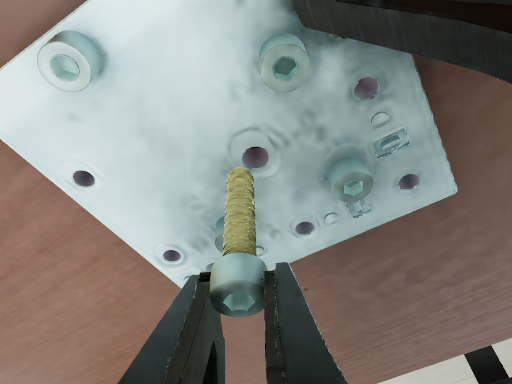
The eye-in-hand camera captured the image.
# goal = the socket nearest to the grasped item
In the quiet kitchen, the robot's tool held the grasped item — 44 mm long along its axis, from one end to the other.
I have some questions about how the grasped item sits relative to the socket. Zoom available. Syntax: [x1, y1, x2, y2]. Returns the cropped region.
[180, 120, 310, 250]
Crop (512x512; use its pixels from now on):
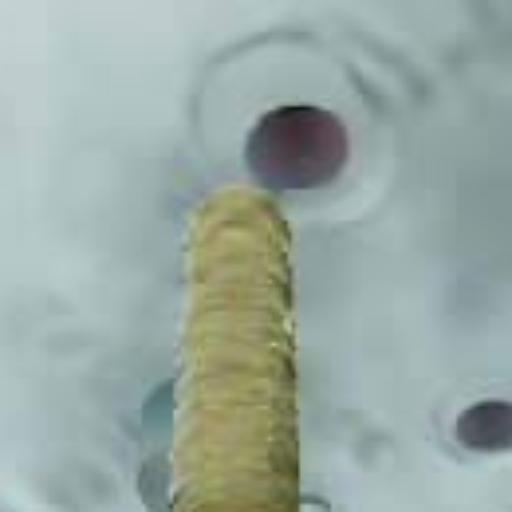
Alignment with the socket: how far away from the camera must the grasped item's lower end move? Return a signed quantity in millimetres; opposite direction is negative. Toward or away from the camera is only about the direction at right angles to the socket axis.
0.7
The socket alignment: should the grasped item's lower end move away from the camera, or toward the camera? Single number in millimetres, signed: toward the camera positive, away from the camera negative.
-0.7
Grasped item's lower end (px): [239, 215]
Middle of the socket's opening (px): [298, 150]
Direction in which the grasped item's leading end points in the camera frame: [-0.03, -0.63, 0.78]
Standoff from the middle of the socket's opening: 9.5 mm
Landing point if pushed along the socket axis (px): [238, 145]
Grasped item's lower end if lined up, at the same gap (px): [304, 221]
